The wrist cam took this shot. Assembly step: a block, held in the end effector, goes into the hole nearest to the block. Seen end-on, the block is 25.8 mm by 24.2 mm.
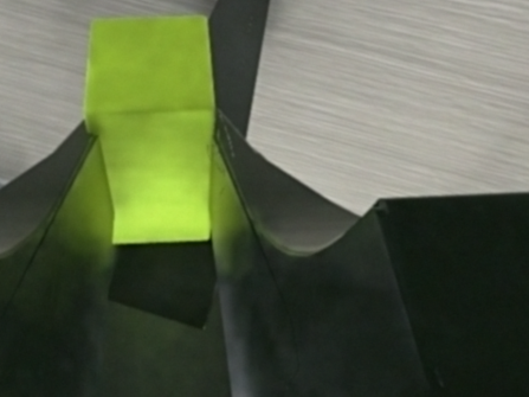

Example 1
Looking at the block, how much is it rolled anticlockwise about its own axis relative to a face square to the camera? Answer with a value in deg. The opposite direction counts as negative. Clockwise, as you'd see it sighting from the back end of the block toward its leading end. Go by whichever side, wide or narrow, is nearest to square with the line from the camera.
-3.2
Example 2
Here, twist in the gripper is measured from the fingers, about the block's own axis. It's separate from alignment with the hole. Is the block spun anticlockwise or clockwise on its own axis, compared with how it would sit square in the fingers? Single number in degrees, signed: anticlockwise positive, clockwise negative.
-0.3
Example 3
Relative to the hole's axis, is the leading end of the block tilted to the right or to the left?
right
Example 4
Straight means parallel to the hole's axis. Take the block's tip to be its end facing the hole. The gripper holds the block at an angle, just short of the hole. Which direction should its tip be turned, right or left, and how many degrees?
Left, 4.1 degrees
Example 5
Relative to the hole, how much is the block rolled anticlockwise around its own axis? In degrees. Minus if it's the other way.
18.1
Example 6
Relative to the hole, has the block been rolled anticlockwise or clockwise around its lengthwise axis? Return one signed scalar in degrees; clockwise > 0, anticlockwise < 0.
-18.1
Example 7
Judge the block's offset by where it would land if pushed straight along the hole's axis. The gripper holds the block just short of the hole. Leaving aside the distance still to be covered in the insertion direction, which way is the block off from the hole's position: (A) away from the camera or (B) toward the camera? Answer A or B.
A
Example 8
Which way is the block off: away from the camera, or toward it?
away
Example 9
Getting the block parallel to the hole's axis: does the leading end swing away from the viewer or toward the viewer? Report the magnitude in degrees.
8.6° away
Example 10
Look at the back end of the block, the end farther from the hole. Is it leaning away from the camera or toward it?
Away
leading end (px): (159, 197)
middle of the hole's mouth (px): (165, 250)
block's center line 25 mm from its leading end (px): (155, 138)
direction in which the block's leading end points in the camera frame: [0.01, 0.66, 0.75]
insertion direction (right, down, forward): [-0.06, 0.53, 0.84]
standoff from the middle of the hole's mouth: 2.7 mm
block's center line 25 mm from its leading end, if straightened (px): (161, 153)
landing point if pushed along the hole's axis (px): (159, 201)
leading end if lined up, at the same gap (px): (166, 247)
